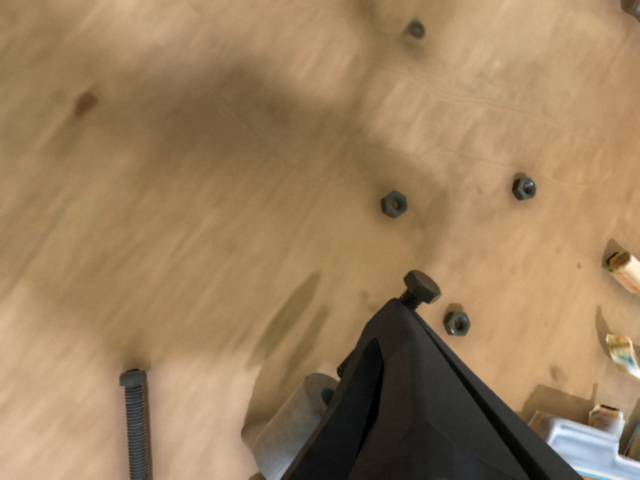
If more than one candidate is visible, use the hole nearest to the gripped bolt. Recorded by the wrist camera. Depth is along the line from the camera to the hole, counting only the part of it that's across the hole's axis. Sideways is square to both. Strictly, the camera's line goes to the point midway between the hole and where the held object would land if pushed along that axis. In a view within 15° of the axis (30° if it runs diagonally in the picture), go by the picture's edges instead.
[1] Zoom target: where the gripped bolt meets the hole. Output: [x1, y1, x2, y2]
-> [260, 340, 360, 440]
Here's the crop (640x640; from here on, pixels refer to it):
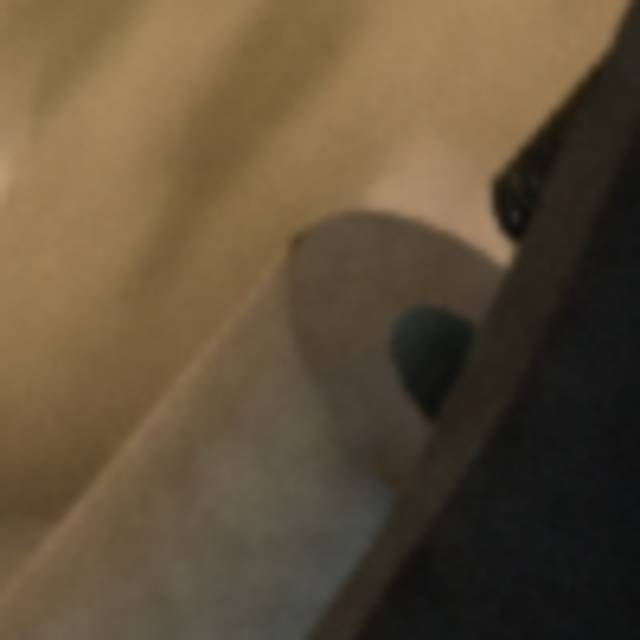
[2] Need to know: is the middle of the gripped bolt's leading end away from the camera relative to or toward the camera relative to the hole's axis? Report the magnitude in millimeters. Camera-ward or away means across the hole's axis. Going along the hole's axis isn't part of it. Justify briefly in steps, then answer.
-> Leading end at [534, 224], hole at [469, 384]
Gap along the axis ≈ 5.0 mm
Pushed straight in, it lands at [475, 293]
Its miss has a component of 70.1 px away from the camera
Scale that way ≈ 11.17 px/mm
Offset = 70.1 / 11.17 = 6.3 mm
Final answer: 6.3 mm away
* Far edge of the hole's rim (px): [502, 344]
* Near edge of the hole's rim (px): [433, 426]
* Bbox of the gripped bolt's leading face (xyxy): [484, 175, 583, 275]
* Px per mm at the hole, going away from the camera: 11.7
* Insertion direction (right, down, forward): [-0.56, 0.77, 0.32]
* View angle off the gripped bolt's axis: 57°
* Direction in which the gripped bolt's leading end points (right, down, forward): [-0.55, 0.75, 0.38]
